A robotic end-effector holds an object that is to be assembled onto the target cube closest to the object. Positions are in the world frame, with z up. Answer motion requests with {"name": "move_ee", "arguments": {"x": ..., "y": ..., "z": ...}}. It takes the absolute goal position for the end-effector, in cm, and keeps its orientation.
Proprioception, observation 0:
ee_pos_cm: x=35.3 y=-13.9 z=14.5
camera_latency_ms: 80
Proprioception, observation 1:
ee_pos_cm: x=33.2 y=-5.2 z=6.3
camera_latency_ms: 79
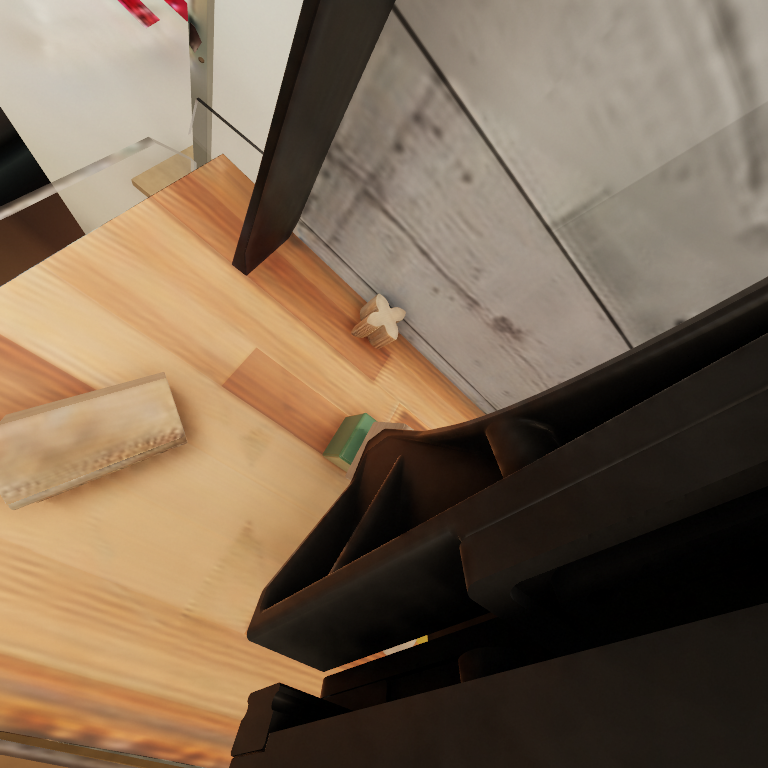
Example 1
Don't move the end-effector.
{"name": "move_ee", "arguments": {"x": 33.2, "y": -5.2, "z": 6.3}}
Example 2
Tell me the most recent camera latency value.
79 ms
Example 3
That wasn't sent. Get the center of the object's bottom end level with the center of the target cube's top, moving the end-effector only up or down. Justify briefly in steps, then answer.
Now at x=33.2 y=-5.2 z=6.3
Move by x=0.0 y=0.0 z=-2.1
x: 33.2 + 0.0 = 33.2
y: -5.2 + 0.0 = -5.2
z: 6.3 - 2.1 = 4.2
So: {"name": "move_ee", "arguments": {"x": 33.2, "y": -5.2, "z": 4.2}}
